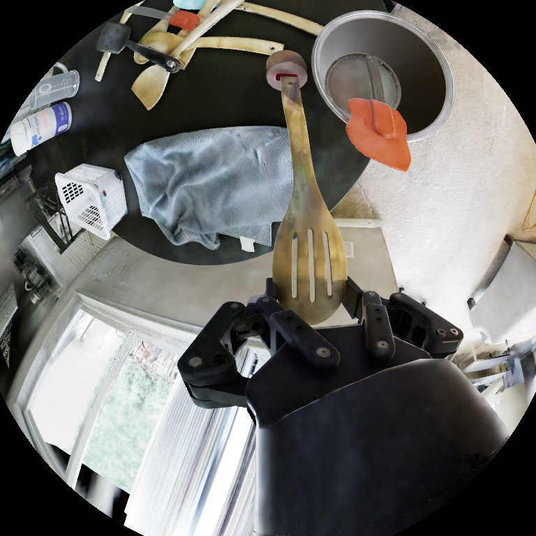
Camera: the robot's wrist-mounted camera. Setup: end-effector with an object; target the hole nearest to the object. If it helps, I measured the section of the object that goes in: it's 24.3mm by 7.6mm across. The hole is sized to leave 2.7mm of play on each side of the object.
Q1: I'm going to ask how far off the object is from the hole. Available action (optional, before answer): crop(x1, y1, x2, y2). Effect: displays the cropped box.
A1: crop(240, 20, 340, 120)
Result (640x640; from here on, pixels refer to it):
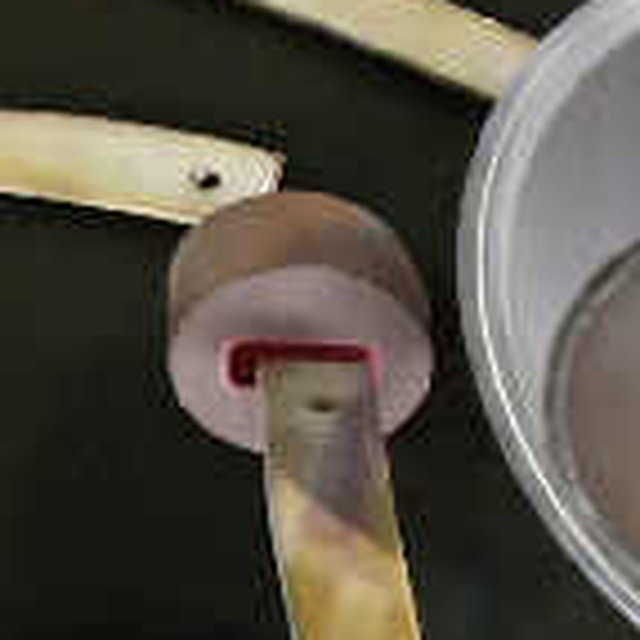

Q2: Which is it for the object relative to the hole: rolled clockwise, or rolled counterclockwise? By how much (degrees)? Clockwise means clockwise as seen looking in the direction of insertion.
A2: 0.0 deg

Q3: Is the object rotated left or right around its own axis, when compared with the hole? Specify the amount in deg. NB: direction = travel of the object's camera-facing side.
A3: 0.0 deg

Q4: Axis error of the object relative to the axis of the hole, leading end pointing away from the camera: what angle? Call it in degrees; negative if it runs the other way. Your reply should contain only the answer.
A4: 2.6

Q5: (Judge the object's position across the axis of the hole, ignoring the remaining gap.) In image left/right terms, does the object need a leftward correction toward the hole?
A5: Yes

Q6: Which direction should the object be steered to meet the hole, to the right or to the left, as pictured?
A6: It should be steered to the left.

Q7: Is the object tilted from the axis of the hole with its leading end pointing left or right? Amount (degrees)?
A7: Left, 1.5 deg

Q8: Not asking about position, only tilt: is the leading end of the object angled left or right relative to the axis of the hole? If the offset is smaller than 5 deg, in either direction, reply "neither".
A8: neither

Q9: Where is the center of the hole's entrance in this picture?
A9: (301, 366)

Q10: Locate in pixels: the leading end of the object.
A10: (315, 369)

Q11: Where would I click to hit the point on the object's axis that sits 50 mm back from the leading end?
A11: (337, 495)

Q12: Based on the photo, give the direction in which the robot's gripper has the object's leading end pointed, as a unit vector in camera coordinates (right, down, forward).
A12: [-0.02, -0.99, 0.11]

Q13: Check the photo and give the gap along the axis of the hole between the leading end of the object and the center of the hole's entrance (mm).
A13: 2 mm

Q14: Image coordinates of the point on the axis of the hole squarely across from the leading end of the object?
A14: (301, 371)

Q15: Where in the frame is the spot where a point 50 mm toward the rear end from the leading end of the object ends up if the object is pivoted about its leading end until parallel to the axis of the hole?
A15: (331, 504)

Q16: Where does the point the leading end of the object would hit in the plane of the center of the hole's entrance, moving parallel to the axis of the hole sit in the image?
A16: (314, 364)
